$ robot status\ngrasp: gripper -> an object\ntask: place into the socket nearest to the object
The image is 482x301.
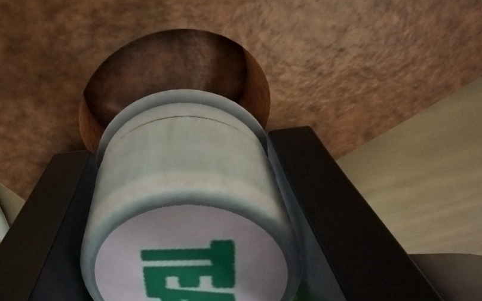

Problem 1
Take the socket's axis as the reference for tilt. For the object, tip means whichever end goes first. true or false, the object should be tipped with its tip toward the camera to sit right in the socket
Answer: true
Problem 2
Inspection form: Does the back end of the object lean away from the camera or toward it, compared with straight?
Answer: The back end leans 7.0° toward the camera.
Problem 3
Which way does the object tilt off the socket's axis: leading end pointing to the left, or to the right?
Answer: Right
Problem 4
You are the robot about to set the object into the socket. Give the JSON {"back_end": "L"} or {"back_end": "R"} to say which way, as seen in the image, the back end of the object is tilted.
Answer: {"back_end": "L"}
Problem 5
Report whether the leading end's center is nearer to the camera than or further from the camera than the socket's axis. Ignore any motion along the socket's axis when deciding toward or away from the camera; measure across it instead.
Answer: Further
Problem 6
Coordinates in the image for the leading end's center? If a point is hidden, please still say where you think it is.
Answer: (183, 166)
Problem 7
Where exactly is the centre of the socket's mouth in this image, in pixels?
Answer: (176, 118)
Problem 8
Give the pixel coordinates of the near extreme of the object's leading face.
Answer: (163, 90)
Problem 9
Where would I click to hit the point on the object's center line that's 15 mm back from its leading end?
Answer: (186, 228)
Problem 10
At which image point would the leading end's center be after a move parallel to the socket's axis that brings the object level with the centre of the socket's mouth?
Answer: (176, 141)
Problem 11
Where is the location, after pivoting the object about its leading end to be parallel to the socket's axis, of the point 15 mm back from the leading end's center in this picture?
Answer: (200, 234)
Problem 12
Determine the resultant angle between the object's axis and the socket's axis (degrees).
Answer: 9.9
